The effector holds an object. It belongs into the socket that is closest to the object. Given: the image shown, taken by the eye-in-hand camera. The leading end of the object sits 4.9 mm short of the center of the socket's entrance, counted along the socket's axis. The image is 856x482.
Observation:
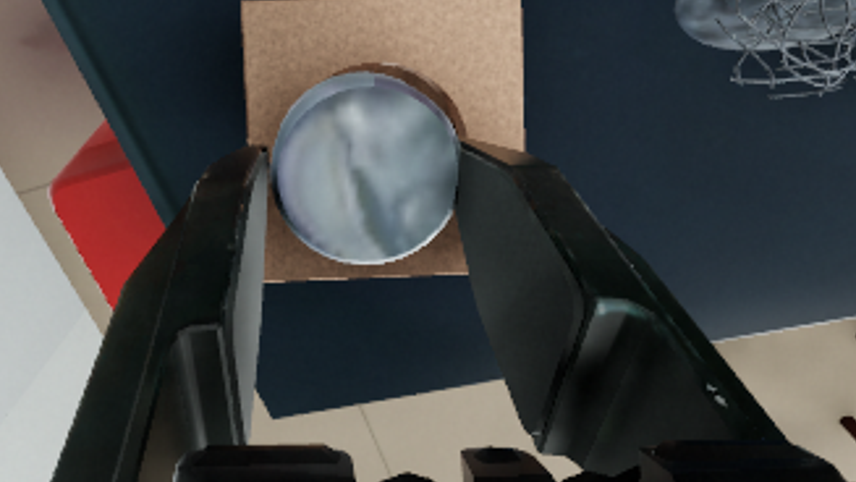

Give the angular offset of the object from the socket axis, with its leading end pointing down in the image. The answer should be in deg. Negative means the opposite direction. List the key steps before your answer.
Leading end at (360, 157)
10 mm back along its center line: (365, 171)
If it were straight, that would be at (366, 165)
The difference has a component of 6.0 px down in the image
At about 5.16 px/mm, that's 6.0 / 5.16 = 1.2 mm
Its rear end leans asin(1.2 / 10) = 7° that way, so its leading end points up in the image
Final answer: -7
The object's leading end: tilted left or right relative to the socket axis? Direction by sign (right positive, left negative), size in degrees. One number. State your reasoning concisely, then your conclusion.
Leading end at (360, 157)
10 mm back along its center line: (365, 171)
If it were straight, that would be at (366, 165)
The difference has a component of 0.1 px left
At about 5.19 px/mm, that's 0.1 / 5.19 = 0.0 mm
Its rear end leans asin(0.0 / 10) = 0° that way
Final answer: 0
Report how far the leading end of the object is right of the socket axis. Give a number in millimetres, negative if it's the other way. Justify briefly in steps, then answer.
Leading end at (360, 157), socket at (377, 153)
Gap along the axis ≈ 4.9 mm
Pushed straight in, it lands at (358, 154)
Its miss has a component of 19.4 px left
Scale that way ≈ 4.52 px/mm
Offset = 19.4 / 4.52 = 4.3 mm
Final answer: -4.3
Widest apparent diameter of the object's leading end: 174 px
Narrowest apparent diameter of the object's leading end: 167 px
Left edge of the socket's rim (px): (286, 153)
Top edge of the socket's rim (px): (378, 61)
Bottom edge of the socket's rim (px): (377, 243)
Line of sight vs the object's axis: 16°
